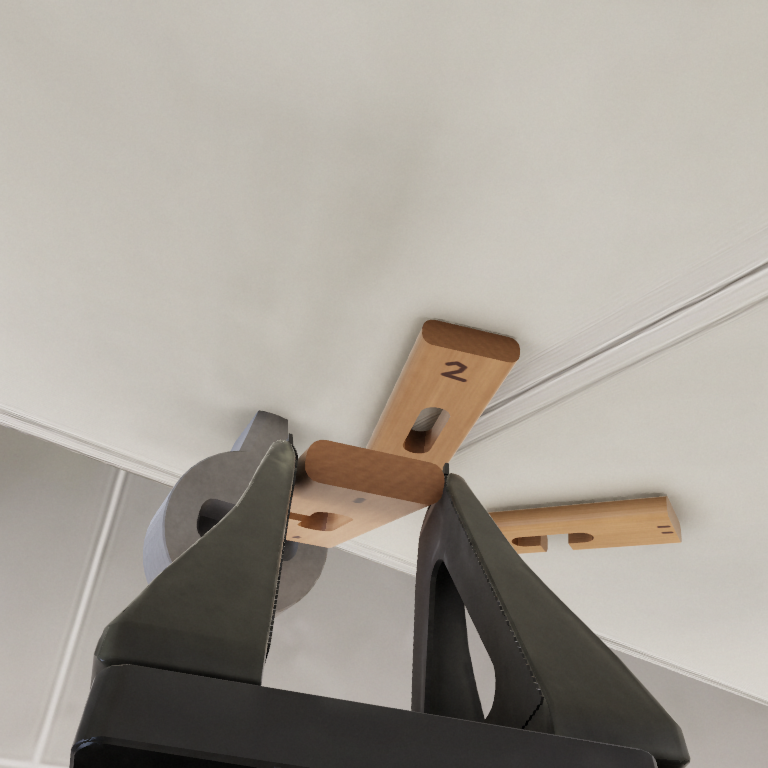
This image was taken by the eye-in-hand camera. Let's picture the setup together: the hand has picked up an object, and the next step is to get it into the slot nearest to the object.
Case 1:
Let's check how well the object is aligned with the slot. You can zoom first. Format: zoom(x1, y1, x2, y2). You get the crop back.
zoom(100, 250, 520, 670)
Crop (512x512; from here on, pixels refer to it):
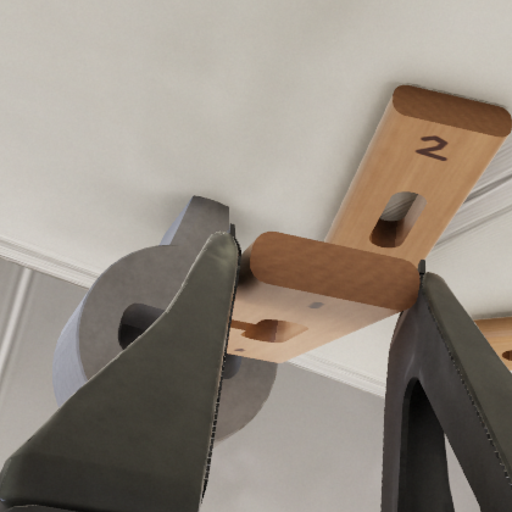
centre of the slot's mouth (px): (182, 341)
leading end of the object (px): (237, 337)
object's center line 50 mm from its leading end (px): (280, 308)
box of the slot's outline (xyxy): [118, 303, 243, 378]
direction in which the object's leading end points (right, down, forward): [-0.27, 0.27, 0.93]
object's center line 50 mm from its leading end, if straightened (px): (323, 260)
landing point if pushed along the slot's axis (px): (208, 363)

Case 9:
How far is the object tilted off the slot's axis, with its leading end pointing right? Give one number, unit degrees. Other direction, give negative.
9

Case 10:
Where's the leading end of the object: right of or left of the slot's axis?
right

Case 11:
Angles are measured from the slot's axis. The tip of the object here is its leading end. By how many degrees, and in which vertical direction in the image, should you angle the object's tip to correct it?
13° down

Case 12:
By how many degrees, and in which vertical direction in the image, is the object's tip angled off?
13° up

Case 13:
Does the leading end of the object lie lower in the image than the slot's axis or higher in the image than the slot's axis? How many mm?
lower, 5 mm

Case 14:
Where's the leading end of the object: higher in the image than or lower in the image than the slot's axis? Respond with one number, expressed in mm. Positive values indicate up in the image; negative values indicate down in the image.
-5

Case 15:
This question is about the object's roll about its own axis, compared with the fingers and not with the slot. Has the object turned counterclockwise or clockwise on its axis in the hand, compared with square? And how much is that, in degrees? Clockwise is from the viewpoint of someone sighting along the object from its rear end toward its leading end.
0 degrees

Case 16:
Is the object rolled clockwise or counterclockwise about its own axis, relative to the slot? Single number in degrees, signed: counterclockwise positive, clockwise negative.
3

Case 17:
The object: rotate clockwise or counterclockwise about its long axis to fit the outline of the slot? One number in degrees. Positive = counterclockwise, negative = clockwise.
-3
